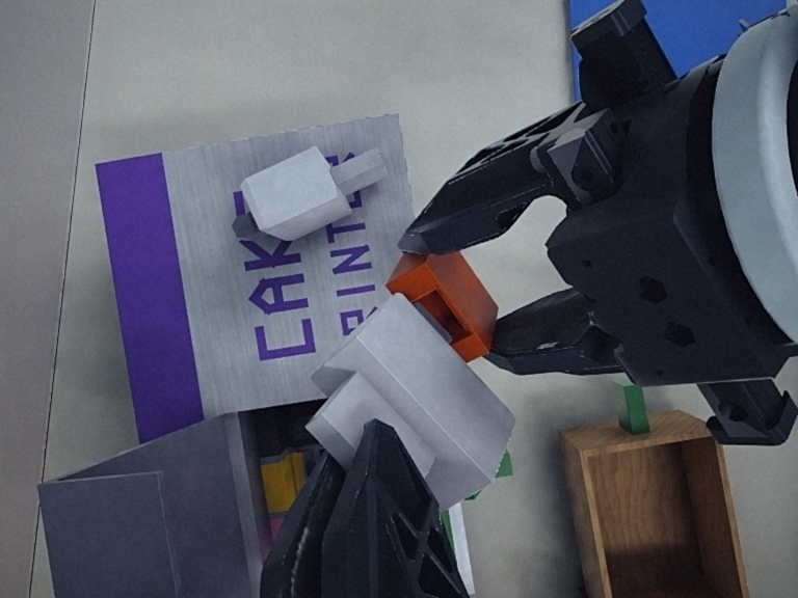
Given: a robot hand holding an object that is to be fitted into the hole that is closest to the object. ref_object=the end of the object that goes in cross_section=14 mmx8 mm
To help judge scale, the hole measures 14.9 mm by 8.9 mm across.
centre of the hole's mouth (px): [437, 318]
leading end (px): [428, 323]
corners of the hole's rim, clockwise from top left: [406, 304], [435, 287], [468, 332], [439, 348]
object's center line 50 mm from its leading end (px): [354, 421]
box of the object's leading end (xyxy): [405, 300, 452, 346]
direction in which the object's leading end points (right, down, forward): [0.35, -0.38, 0.85]
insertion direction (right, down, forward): [0.23, -0.45, 0.86]
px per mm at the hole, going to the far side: 3.1
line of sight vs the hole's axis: 31 deg
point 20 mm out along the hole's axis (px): [423, 356]
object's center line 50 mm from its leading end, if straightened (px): [383, 437]
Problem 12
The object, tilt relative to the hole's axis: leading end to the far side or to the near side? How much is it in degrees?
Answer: far side, 1 deg
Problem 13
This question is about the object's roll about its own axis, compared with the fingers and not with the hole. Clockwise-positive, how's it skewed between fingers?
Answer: -6°
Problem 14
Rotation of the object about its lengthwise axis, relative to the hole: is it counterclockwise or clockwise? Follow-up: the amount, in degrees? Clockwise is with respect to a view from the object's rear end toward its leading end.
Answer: counterclockwise, 11 deg
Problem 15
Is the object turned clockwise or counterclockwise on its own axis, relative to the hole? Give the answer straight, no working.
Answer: counterclockwise
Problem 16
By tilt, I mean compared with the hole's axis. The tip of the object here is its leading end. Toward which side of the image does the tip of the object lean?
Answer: Right
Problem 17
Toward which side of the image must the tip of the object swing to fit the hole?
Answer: Left
